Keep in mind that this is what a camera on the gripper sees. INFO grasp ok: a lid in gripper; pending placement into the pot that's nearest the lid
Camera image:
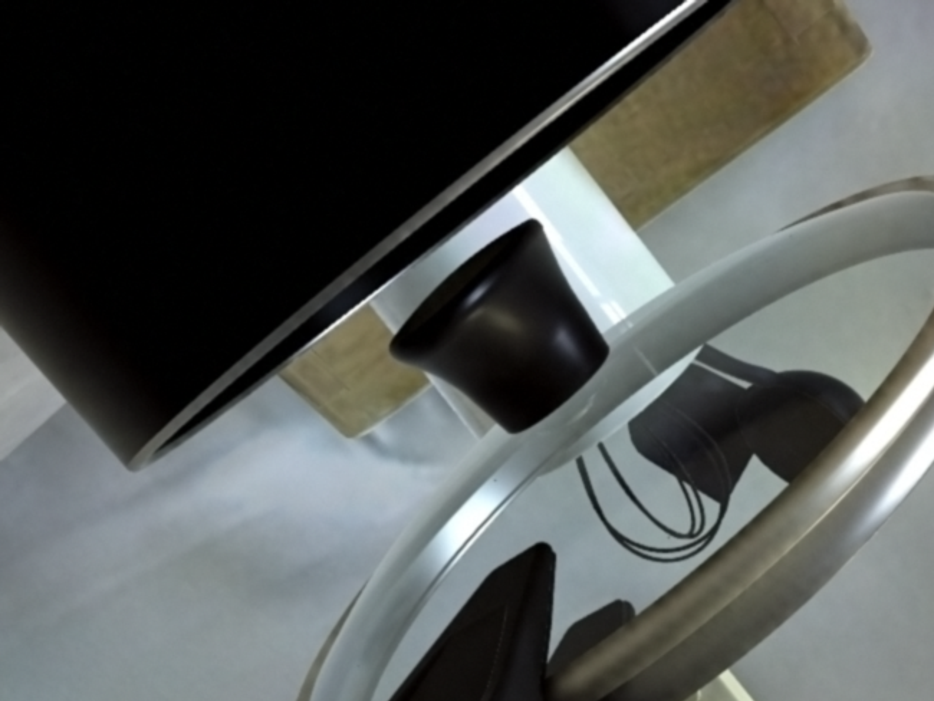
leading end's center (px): [455, 269]
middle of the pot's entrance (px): [478, 204]
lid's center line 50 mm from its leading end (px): [614, 455]
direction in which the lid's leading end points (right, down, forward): [-0.64, -0.74, -0.19]
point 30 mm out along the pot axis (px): [571, 323]
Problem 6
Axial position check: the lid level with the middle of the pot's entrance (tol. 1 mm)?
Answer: no
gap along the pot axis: 7 mm
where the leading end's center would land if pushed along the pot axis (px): [432, 240]
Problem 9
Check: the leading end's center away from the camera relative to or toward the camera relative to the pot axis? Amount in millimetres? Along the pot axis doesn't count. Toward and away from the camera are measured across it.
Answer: Can't tell exactly from this view: probably between 17 mm toward and 11 mm away. I'd look again from closer, or from another side.
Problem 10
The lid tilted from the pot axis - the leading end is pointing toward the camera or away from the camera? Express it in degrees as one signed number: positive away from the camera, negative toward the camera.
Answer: -1
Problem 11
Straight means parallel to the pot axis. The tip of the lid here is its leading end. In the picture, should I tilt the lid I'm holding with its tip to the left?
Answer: No
